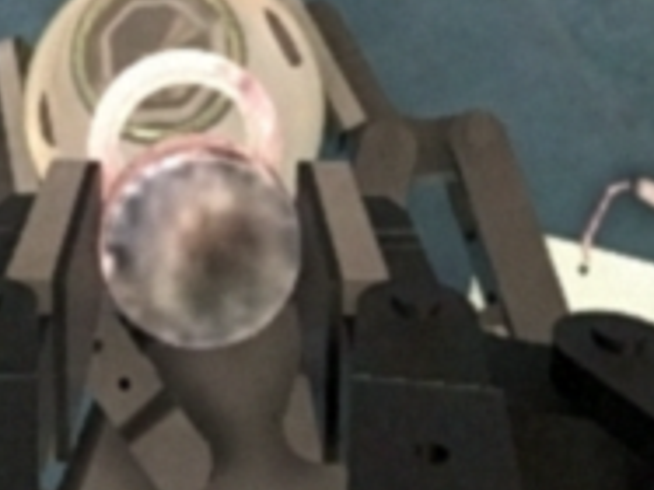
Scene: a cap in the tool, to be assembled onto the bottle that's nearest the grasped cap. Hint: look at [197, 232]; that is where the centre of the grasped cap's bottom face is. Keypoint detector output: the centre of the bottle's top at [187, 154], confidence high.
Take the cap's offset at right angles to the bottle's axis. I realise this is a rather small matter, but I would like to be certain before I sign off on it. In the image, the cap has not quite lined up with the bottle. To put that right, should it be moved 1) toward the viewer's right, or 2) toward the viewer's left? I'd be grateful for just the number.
2
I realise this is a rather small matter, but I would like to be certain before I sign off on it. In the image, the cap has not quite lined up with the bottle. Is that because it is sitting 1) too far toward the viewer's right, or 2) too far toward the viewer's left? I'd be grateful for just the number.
1
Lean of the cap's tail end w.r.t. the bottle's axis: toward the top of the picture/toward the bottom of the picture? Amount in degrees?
Down, 4 degrees
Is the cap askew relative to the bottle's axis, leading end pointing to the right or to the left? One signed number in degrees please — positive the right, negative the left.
0
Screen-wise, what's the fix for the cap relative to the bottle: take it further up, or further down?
Take it further up on the screen.
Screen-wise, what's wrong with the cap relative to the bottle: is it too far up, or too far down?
It's too far down on the screen.
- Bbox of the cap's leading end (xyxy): [99, 133, 296, 331]
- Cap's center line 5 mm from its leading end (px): [197, 241]
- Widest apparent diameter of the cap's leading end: 198 px
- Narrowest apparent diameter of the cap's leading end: 196 px
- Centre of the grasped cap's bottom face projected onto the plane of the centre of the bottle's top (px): [198, 219]
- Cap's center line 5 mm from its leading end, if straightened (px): [197, 239]
